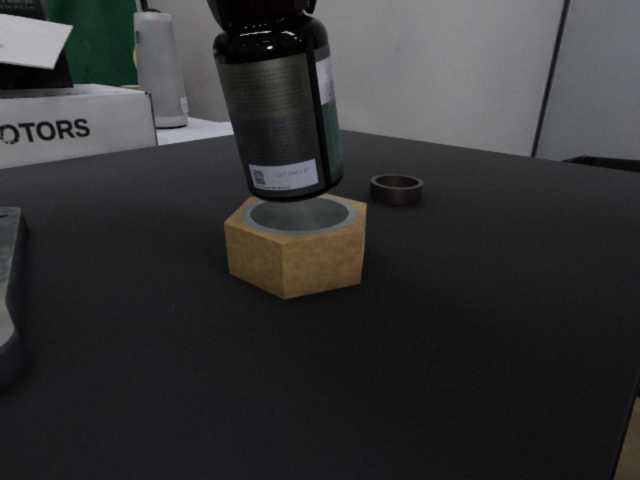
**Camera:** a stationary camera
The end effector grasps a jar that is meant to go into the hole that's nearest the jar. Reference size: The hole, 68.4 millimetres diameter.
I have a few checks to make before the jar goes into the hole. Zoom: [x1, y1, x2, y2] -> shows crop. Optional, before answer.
[70, 0, 430, 360]
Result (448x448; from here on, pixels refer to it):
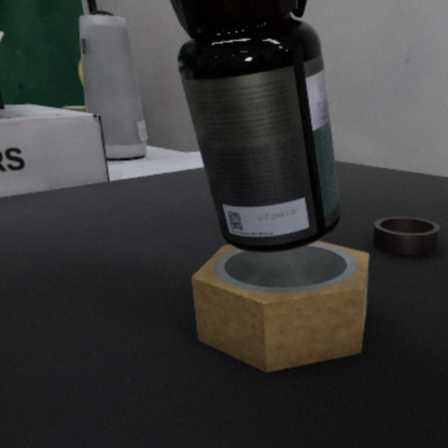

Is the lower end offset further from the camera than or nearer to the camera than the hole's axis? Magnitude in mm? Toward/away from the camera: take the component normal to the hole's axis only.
4.9 mm nearer

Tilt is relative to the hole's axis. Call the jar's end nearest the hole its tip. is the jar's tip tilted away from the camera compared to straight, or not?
yes

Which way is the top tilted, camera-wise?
Toward the camera.

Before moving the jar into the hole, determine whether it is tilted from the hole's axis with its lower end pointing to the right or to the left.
right

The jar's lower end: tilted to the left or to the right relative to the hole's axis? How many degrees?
8° right
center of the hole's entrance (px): (285, 263)
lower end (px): (282, 227)
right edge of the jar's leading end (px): (338, 219)
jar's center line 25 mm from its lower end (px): (274, 183)
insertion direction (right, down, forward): [0.00, 0.91, 0.42]
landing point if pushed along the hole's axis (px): (283, 266)
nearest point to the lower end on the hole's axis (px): (285, 225)
